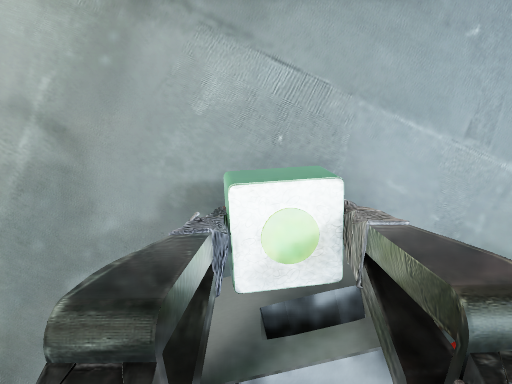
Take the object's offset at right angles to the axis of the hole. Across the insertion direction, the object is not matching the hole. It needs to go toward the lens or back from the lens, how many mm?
Toward the lens, 3.1 mm.
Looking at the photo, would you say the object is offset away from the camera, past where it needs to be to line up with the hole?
Yes
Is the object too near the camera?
No
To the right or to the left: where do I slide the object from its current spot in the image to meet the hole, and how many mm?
To the right, 8.6 mm
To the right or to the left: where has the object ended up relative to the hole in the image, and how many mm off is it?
To the left, 8.6 mm
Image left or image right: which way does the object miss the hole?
Image left
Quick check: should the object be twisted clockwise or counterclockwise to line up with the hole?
clockwise
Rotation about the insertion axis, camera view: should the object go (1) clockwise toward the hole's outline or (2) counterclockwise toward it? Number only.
1
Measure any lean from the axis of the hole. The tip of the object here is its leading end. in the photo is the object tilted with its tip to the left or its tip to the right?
left
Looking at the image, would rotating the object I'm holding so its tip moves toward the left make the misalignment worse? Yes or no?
Yes
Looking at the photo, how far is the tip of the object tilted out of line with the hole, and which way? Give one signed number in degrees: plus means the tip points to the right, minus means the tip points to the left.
-10°
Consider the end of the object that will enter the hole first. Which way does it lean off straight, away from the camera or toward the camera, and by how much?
Away from the camera, 4°
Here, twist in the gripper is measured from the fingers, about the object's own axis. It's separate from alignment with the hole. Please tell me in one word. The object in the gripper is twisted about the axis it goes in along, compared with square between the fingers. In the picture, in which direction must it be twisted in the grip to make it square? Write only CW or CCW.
CW
